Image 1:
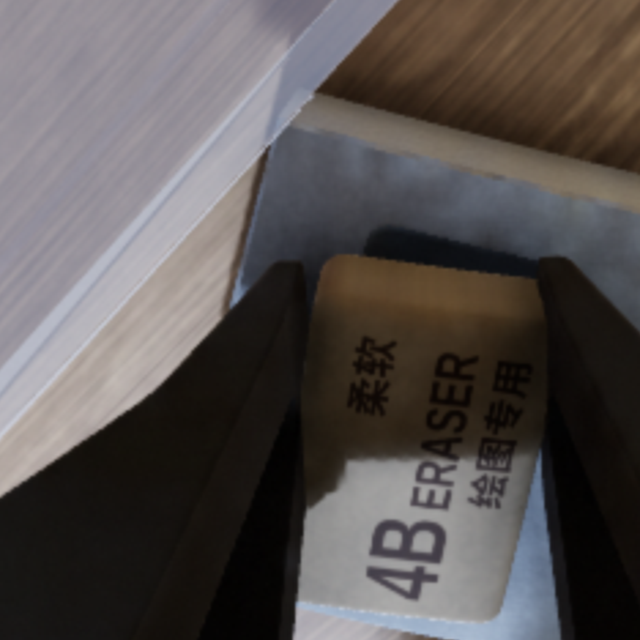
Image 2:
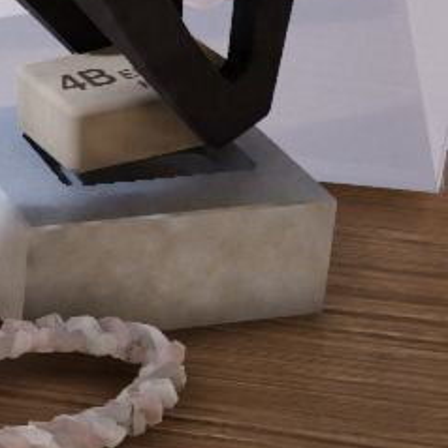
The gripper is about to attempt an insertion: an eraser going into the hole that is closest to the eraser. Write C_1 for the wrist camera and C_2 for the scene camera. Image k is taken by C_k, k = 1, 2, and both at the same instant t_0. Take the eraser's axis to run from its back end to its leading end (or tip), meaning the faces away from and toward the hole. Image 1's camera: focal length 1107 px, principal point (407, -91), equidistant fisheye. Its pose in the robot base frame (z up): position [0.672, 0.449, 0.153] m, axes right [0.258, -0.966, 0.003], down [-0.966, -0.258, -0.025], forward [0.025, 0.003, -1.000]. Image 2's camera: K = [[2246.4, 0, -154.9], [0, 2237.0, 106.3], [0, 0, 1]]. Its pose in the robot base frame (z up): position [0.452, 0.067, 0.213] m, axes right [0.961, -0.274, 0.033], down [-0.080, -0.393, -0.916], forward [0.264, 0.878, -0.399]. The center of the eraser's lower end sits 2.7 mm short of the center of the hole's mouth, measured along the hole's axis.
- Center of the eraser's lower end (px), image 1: (413, 417)
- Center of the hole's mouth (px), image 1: (438, 406)
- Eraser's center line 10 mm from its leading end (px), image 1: (412, 462)
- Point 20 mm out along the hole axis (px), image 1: (444, 487)
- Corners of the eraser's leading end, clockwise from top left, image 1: (325, 246), (553, 276), (491, 561), (285, 535)
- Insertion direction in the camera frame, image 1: [0.00, 0.02, 1.00]
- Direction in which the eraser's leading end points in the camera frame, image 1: [0.01, -0.05, 1.00]
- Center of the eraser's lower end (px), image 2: (130, 132)
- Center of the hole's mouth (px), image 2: (138, 149)
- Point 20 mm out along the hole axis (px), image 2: (147, 55)
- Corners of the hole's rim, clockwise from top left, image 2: (18, 131), (205, 115), (261, 168), (66, 187)
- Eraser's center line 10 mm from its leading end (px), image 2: (130, 85)
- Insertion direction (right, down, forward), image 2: [-0.03, 0.92, 0.40]
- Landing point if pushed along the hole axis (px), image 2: (128, 144)
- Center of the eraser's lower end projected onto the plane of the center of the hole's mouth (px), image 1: (413, 407)

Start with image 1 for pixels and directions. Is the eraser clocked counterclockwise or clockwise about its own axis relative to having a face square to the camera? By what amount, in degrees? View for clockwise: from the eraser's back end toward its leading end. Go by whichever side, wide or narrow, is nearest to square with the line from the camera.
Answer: Clockwise, 8°

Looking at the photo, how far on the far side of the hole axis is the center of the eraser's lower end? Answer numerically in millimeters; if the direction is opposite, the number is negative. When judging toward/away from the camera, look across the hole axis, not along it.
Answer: 0.0

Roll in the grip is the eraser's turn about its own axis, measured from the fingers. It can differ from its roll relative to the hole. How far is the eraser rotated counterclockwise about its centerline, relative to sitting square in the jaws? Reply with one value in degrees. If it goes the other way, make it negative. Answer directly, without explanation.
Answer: -10

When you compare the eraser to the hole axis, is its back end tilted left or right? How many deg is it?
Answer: Left, 1°

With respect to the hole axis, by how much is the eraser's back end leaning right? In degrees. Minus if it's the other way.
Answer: -1

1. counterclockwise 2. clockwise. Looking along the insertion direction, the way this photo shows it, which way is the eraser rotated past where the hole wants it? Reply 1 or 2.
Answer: 1

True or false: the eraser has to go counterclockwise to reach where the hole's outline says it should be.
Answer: False.

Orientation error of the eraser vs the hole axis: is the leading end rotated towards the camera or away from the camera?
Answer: Towards

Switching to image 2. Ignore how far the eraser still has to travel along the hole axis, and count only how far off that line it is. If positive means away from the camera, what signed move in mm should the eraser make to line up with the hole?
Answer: -2.1 mm

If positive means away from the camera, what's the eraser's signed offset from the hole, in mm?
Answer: +2.1 mm

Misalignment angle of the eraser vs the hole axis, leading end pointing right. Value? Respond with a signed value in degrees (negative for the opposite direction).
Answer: 4

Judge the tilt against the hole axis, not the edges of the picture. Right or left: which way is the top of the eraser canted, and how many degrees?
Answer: Left, 4 degrees
